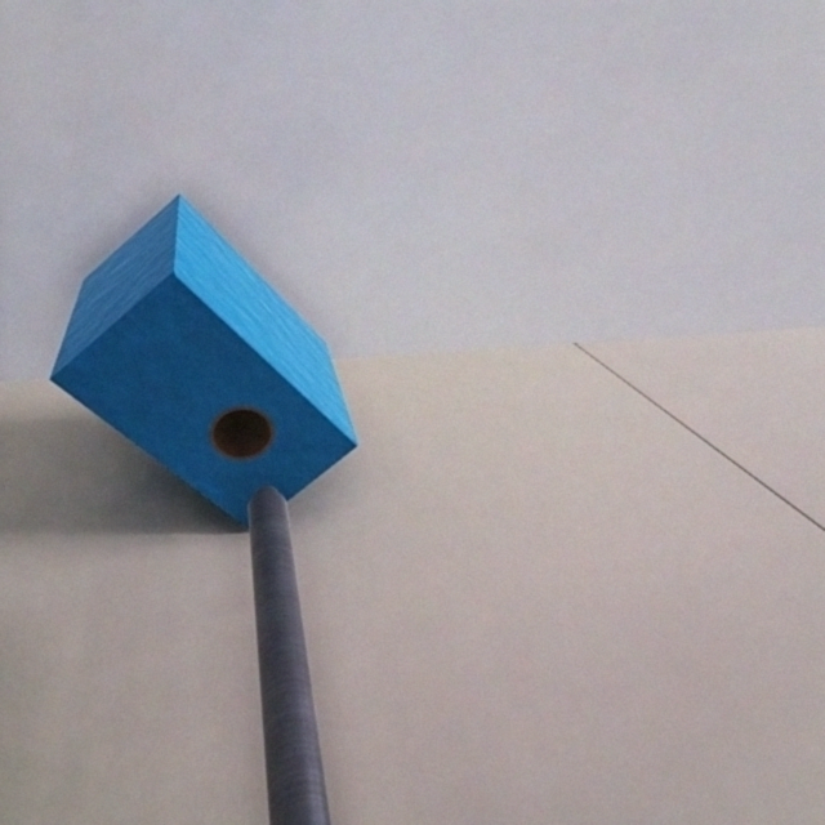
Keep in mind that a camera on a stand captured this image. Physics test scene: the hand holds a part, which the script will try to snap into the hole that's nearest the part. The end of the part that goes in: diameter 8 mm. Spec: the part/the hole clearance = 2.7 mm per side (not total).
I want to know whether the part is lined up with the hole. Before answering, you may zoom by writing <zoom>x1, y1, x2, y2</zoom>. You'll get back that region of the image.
<zoom>110, 340, 370, 600</zoom>
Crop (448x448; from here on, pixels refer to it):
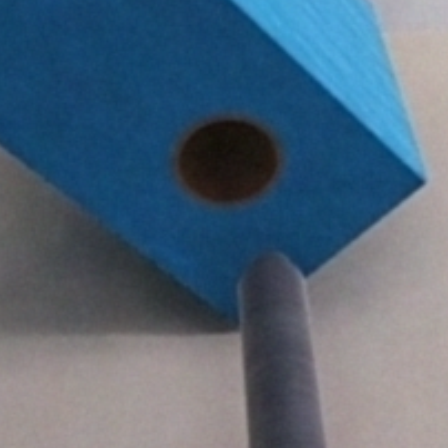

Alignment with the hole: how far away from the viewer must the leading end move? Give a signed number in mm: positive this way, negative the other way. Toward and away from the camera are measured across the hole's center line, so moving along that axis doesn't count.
1.3

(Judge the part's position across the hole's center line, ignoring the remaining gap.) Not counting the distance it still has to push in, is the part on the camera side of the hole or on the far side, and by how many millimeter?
On the camera side, 1.3 mm.

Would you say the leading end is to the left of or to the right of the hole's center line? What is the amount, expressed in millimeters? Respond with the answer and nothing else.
right, 3.8 mm

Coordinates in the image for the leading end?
(269, 267)

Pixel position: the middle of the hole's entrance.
(228, 161)

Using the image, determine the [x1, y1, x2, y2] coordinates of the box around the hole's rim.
[179, 120, 276, 201]

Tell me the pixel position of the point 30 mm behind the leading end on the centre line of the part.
(287, 437)

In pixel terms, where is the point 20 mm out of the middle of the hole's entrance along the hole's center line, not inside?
(236, 245)

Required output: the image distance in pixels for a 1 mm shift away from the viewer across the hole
6.0

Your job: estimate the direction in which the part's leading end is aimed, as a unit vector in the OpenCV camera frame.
[-0.22, -0.50, 0.84]

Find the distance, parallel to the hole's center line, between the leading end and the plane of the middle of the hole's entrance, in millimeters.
27.2 mm

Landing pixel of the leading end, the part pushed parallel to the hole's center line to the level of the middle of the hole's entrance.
(255, 150)

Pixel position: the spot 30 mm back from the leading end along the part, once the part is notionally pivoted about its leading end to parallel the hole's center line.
(290, 439)

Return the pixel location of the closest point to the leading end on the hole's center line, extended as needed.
(239, 279)

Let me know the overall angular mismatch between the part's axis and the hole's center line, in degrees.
1.0°
